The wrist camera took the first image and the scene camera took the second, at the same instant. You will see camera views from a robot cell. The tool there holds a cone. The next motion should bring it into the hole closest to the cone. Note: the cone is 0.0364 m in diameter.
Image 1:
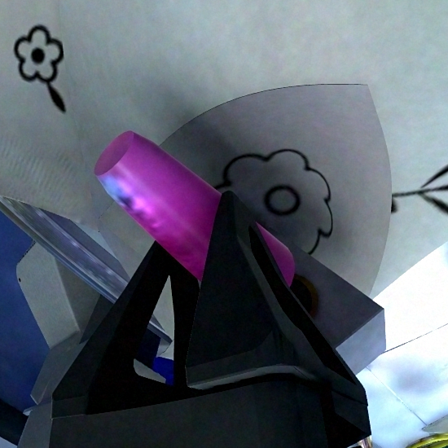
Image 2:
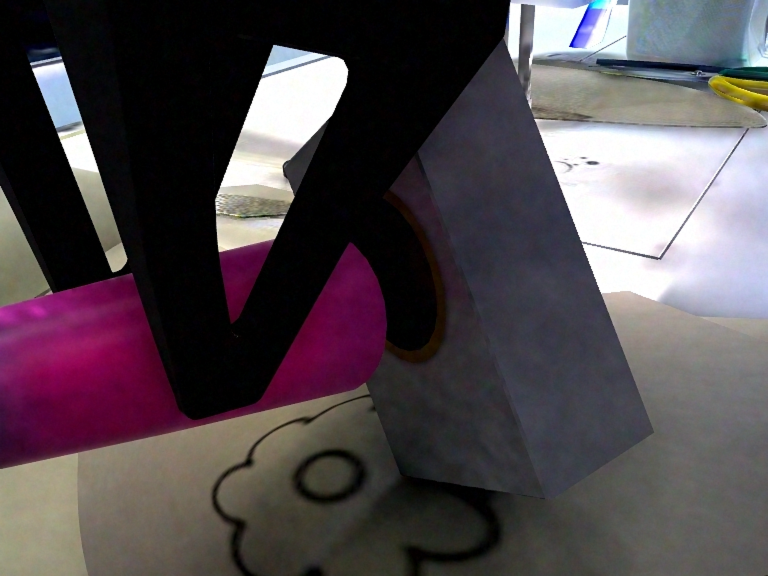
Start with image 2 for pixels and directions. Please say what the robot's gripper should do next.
Tilt the cone's rear end 6° down in the image and 20° away from the camera, pivoting on its leading end. Shift the cone 3.1 mm up in the image. Then push it straight in.
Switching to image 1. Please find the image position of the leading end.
(257, 276)
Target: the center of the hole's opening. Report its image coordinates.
(271, 306)
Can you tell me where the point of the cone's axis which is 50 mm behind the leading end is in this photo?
(184, 214)
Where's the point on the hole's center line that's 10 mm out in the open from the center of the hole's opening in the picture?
(265, 291)
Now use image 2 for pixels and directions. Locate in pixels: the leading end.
(324, 312)
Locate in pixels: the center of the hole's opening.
(386, 274)
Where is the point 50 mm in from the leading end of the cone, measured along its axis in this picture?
(107, 363)
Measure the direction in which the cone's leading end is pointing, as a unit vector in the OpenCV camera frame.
[0.66, -0.14, 0.74]
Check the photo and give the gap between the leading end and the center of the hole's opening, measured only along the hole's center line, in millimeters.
18.0 mm
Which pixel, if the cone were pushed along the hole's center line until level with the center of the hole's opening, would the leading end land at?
(390, 286)
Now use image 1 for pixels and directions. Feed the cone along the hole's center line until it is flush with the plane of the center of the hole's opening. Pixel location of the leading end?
(268, 302)
